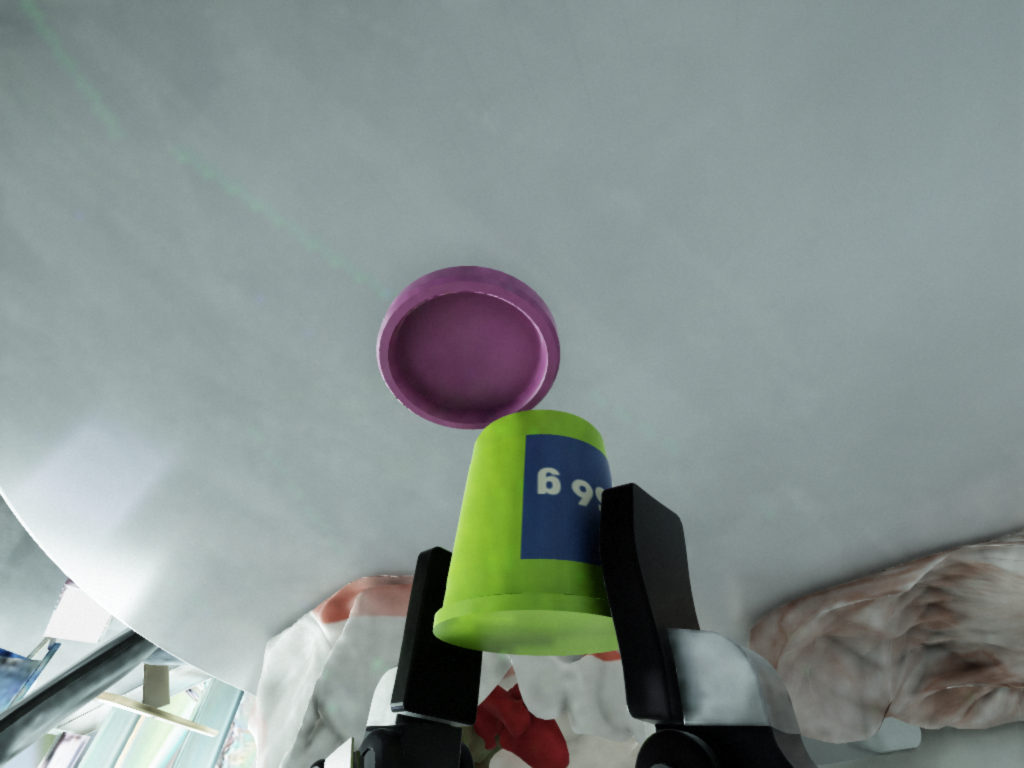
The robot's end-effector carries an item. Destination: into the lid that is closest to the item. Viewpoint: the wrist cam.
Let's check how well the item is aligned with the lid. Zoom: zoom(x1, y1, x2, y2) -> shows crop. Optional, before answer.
zoom(240, 280, 710, 750)
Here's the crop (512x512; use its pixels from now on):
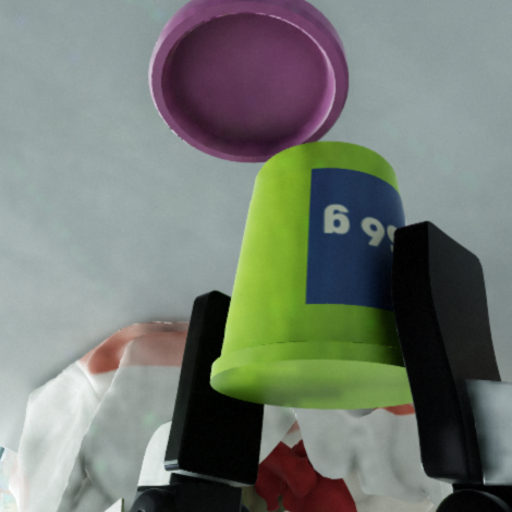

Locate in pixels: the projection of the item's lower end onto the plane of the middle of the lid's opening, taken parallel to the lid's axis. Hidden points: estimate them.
[324, 157]

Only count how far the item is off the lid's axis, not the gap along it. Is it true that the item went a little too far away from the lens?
Yes

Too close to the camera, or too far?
Too far.

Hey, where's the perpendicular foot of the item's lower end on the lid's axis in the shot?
[244, 117]

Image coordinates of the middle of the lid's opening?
[247, 92]

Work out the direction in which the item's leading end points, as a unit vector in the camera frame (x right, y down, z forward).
[0.03, -0.77, 0.64]

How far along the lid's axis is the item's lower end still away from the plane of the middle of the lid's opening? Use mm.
9.3 mm

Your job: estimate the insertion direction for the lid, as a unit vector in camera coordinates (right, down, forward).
[0.02, -0.65, 0.76]

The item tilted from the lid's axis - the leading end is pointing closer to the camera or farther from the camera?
closer

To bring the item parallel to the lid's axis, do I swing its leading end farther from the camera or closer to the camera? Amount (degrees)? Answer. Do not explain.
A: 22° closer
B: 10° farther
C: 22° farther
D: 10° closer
B

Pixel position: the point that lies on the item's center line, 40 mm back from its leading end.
[325, 352]

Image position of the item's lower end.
[325, 182]

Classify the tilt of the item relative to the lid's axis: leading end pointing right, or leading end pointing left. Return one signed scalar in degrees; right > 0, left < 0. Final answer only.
1

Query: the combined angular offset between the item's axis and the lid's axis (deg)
10°
